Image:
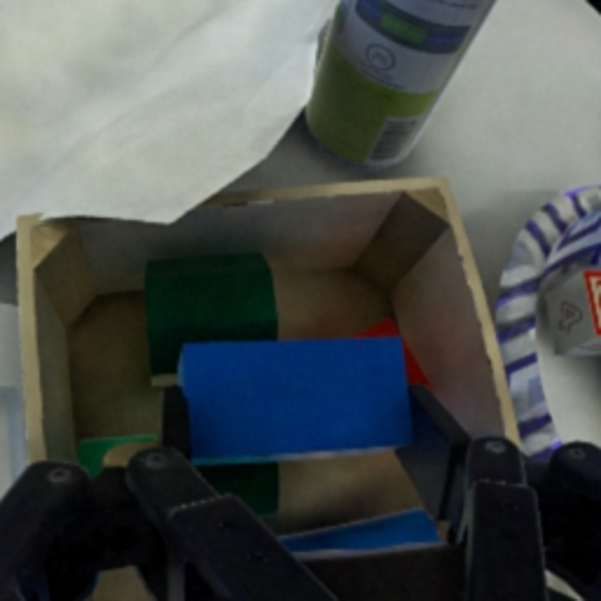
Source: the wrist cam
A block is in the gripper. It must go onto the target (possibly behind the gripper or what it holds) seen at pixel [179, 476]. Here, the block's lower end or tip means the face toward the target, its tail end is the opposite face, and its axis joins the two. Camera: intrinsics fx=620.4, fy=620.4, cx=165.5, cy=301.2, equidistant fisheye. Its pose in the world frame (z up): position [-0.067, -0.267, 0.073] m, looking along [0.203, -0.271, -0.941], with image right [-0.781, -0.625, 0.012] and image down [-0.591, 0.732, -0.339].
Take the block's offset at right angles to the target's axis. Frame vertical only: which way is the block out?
Toward the top
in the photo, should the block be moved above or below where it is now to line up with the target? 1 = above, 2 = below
2
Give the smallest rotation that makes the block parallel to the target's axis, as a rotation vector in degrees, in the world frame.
[0, 2, 0]
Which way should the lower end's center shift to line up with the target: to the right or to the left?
Left
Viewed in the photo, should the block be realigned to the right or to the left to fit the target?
Left
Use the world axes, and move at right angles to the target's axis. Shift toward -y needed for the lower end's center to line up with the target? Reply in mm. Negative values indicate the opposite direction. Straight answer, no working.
-32
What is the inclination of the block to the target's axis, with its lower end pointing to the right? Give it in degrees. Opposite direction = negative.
-1
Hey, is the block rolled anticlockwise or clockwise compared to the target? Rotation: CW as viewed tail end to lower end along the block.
Clockwise
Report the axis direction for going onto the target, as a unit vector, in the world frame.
[0.00, 0.00, -1.00]
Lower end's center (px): (278, 412)
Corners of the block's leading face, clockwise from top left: (177, 367), (366, 360), (375, 453), (180, 465)
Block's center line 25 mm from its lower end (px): (298, 398)
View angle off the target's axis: 4°
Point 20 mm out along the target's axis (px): (181, 471)
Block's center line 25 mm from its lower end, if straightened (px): (296, 396)
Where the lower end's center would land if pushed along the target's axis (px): (277, 413)
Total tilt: 2°
